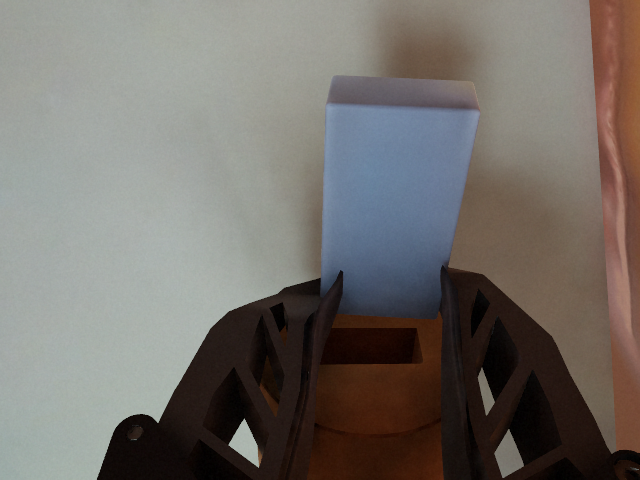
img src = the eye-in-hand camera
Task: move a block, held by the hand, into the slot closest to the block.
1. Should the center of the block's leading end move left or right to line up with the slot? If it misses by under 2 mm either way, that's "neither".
left
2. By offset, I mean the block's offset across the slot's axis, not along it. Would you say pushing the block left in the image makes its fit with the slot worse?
No
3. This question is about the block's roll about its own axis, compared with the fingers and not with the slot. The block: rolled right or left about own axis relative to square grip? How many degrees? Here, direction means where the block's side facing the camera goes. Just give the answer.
0°
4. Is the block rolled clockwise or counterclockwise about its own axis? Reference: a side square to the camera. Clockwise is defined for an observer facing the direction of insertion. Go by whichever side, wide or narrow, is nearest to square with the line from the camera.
counterclockwise
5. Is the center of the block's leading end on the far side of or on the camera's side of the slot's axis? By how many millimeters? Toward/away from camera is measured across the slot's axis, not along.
2.9 mm to the far side
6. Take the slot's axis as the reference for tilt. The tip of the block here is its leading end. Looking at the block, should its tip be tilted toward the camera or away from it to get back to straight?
toward
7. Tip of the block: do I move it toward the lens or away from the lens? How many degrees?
Toward the lens, 6°
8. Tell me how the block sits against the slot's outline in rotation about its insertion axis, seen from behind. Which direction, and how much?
Clockwise, 6 degrees
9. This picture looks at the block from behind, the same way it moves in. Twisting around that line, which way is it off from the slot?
Clockwise.
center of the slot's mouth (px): (364, 345)
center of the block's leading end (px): (378, 302)
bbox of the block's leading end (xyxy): [319, 281, 438, 324]
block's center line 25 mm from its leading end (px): (387, 223)
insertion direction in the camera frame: [-0.02, 0.84, 0.55]
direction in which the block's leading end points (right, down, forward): [-0.02, 0.77, 0.64]
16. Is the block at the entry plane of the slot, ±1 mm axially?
no
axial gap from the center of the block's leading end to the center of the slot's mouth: 12.5 mm
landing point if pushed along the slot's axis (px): (375, 339)
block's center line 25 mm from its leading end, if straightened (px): (387, 217)
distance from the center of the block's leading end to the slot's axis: 4.0 mm
